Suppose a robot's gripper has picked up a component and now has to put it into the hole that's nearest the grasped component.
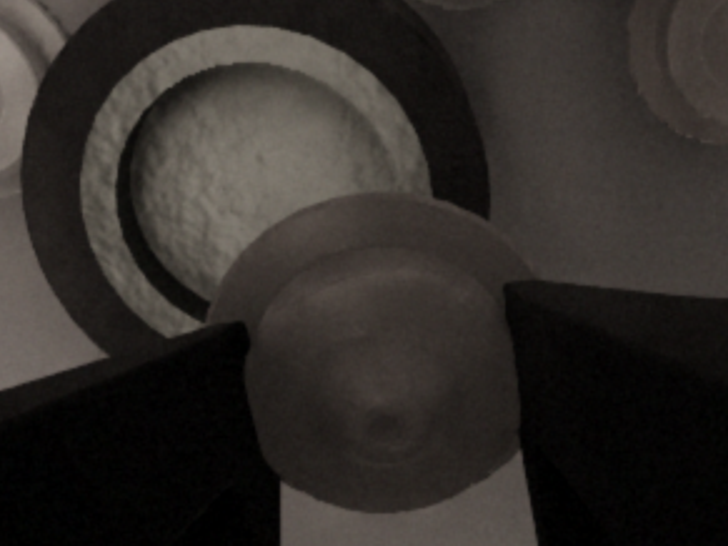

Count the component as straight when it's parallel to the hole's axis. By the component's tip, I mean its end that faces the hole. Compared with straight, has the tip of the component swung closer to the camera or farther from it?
closer
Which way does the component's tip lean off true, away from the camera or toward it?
Toward
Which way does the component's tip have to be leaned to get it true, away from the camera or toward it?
Away
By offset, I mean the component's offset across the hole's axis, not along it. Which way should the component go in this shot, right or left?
It should go left.
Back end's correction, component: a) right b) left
b
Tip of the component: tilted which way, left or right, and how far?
3° to the left
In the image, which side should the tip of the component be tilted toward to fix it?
Right
